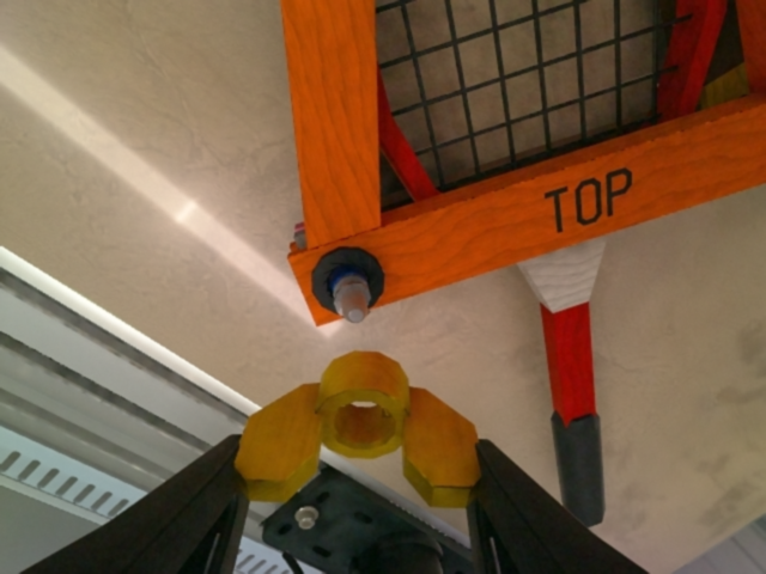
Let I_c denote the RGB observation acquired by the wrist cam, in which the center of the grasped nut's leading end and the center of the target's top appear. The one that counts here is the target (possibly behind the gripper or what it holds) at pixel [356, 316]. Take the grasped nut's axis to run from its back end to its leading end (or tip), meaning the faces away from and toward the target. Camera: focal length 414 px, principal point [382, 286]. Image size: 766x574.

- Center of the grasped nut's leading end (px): [364, 384]
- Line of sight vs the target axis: 29°
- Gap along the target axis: 24.9 mm
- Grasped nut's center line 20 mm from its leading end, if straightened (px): [376, 443]
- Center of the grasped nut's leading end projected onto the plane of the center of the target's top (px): [355, 334]
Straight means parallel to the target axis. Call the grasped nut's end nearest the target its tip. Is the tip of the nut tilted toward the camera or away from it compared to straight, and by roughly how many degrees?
Toward the camera, 2°
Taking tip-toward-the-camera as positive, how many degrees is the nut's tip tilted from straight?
2 degrees
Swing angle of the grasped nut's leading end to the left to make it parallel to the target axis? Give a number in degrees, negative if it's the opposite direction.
9
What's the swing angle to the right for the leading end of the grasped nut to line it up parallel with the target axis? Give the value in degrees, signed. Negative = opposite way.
-9
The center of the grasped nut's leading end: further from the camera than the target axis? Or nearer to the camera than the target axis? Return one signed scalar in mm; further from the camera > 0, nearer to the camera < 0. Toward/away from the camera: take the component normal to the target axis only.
6.2
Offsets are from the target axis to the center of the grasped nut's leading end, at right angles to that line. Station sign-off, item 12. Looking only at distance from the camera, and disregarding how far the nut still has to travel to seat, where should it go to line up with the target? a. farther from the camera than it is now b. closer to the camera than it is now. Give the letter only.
b
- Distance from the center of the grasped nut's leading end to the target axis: 6.3 mm
